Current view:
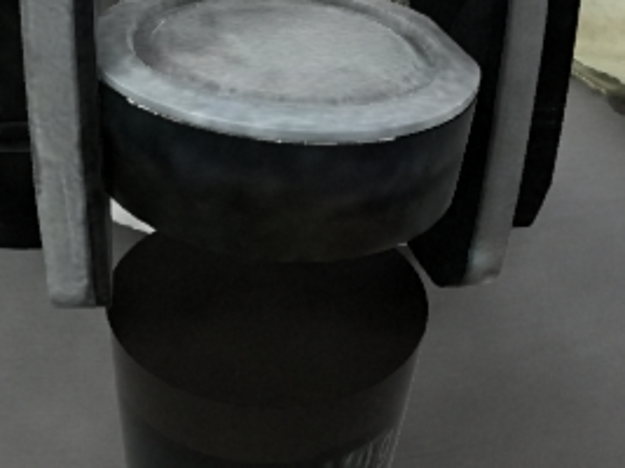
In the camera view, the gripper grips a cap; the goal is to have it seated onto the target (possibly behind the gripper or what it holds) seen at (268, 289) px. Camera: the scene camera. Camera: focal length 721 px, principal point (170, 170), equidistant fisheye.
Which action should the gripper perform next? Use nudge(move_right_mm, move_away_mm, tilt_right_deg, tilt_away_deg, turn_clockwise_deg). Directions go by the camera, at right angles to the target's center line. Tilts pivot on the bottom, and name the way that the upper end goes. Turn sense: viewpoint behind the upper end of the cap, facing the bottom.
nudge(0.0, -0.2, -3, 3, 0)
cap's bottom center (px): (275, 145)
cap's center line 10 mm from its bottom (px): (283, 62)
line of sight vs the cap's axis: 60°
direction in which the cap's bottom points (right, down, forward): [-0.01, 0.85, 0.53]
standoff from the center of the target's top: 19.6 mm
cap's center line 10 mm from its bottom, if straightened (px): (278, 59)
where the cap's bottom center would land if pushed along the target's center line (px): (268, 288)
